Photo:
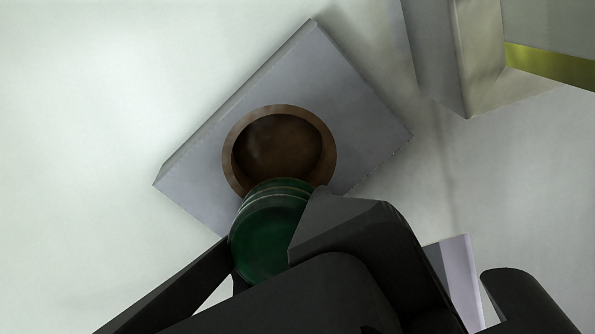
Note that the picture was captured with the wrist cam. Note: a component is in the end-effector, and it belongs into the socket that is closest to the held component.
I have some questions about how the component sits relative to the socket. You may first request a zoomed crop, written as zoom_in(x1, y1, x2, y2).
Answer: zoom_in(150, 64, 420, 334)
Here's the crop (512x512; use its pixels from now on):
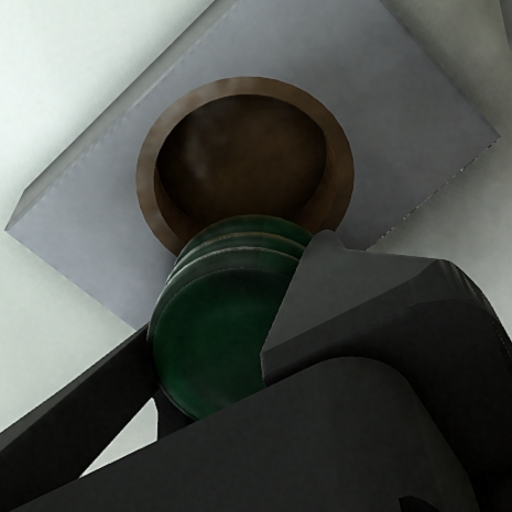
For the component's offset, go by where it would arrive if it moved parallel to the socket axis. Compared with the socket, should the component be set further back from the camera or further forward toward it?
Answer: Further forward
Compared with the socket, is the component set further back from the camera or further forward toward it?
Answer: Further back
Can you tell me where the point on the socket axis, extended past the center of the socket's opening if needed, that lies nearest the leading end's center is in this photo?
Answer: (249, 197)
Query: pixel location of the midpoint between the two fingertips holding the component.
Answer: (256, 300)
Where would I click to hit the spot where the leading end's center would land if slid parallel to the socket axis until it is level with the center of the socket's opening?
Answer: (254, 275)
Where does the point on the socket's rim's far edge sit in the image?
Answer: (258, 261)
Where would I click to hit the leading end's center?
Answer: (256, 293)
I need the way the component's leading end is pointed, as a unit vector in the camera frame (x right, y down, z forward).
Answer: [0.05, -0.34, 0.94]
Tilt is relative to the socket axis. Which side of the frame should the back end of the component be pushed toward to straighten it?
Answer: Right
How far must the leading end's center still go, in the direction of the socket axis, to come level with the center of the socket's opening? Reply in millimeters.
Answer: 7 mm
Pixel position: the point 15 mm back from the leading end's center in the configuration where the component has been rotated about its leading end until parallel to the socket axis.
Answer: (263, 338)
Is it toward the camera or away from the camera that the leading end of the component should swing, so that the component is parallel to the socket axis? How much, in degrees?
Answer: 6° toward
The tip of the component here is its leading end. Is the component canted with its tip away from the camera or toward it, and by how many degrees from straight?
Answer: Tip away from the camera, 6°
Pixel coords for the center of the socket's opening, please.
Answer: (246, 182)
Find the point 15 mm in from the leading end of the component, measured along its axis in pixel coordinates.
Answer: (250, 331)
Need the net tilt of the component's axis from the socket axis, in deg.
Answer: 10
